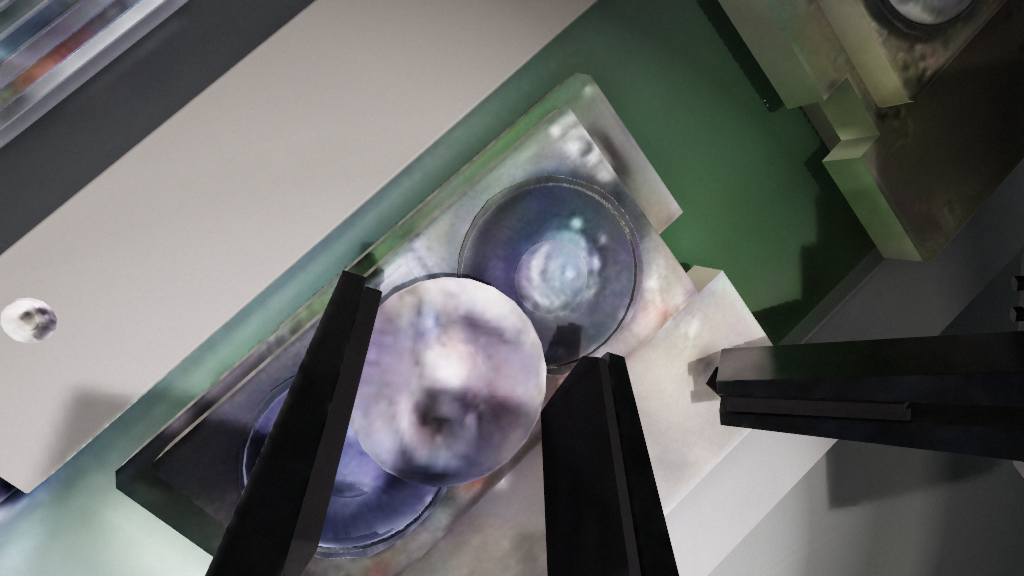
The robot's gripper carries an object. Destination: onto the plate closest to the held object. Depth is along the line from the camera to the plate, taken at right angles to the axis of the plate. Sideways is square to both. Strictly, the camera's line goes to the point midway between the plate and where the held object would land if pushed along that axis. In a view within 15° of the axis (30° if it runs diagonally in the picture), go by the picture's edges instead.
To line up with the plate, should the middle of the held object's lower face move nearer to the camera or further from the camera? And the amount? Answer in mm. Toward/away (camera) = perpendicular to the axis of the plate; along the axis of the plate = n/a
3 mm further

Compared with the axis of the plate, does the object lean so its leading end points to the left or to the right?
Left

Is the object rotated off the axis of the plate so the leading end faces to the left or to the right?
Left

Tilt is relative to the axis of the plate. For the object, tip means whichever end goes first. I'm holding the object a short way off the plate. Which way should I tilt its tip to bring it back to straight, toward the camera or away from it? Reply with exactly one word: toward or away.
toward

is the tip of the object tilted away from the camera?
yes

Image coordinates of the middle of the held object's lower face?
(452, 380)

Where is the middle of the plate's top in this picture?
(457, 370)

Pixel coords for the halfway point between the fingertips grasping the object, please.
(472, 355)

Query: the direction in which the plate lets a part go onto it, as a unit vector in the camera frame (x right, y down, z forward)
[-0.26, -0.16, 0.95]

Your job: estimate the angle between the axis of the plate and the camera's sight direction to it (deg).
21

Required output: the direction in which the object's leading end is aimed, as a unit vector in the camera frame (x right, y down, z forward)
[-0.37, 0.07, 0.93]

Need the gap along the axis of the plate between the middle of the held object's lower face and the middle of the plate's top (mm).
13

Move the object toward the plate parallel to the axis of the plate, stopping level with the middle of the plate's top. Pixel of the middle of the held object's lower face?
(445, 362)
